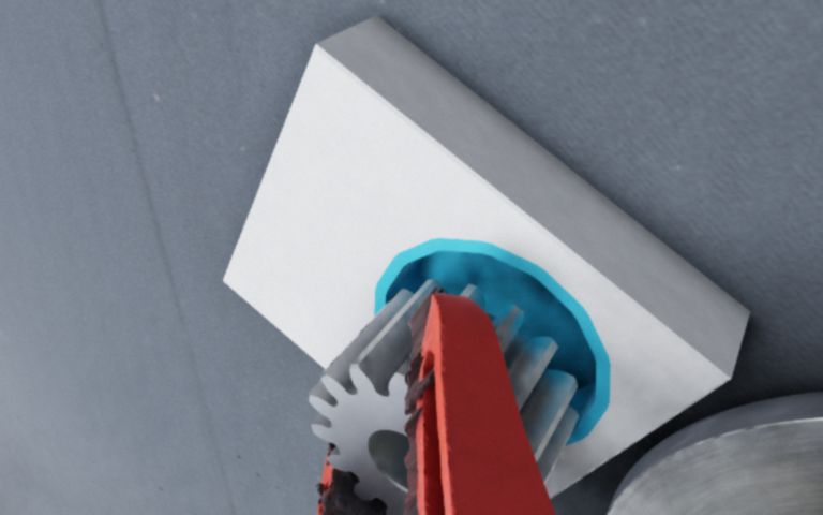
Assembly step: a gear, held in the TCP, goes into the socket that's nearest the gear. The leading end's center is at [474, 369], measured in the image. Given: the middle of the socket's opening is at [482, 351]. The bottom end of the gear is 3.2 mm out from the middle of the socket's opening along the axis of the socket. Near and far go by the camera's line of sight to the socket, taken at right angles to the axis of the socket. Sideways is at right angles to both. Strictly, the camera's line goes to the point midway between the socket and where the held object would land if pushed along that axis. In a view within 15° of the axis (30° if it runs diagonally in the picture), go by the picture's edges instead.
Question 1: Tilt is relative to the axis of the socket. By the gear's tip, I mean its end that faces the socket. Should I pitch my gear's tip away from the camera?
Yes.
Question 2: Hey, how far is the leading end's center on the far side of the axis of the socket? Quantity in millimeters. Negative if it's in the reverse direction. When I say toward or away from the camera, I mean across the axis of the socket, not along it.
1.9
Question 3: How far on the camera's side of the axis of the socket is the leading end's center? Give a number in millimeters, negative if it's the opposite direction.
-1.9
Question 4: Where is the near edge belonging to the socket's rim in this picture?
[535, 278]
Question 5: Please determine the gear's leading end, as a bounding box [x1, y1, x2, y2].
[383, 279, 579, 451]
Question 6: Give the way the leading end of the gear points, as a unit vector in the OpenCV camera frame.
[0.51, -0.53, 0.68]
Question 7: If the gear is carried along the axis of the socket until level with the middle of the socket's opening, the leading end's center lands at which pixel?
[482, 359]
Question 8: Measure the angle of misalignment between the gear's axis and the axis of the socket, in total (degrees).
3°
